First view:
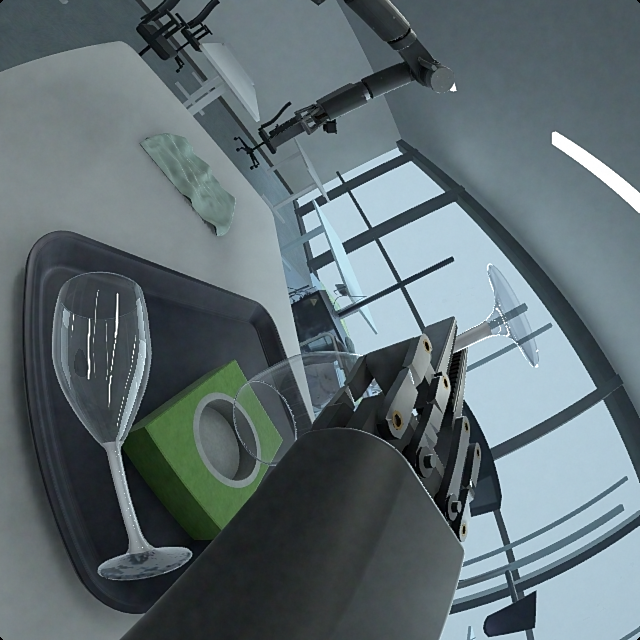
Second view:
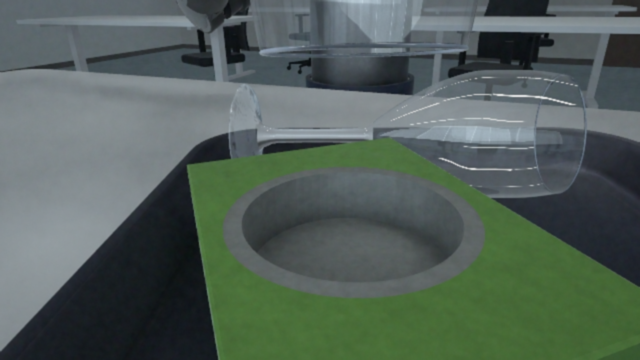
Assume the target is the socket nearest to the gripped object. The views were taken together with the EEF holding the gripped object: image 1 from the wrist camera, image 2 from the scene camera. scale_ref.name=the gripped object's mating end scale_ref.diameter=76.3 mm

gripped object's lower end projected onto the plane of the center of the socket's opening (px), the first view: (217, 438)
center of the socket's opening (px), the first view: (230, 439)
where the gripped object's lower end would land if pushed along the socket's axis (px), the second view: (358, 193)

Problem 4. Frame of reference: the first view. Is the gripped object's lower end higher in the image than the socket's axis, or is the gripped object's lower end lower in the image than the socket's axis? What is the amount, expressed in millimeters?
higher, 3.7 mm

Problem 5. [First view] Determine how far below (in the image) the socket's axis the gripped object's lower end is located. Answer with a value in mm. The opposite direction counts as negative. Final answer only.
-3.7
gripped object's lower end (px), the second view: (361, 54)
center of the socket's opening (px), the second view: (350, 214)

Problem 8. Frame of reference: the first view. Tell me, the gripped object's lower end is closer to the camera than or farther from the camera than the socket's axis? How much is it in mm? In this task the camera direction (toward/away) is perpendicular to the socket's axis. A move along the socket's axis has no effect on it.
closer, 17.3 mm

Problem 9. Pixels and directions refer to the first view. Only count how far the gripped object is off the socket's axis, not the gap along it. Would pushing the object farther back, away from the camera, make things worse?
No
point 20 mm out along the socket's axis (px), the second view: (351, 163)
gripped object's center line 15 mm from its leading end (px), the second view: (361, 8)
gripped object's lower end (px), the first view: (266, 422)
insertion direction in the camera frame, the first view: [-0.87, 0.42, 0.25]
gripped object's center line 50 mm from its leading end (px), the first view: (317, 403)
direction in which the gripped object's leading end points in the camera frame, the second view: [0.01, 0.97, 0.26]

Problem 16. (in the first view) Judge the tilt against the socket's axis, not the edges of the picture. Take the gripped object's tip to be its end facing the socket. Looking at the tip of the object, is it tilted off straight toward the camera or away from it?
Away
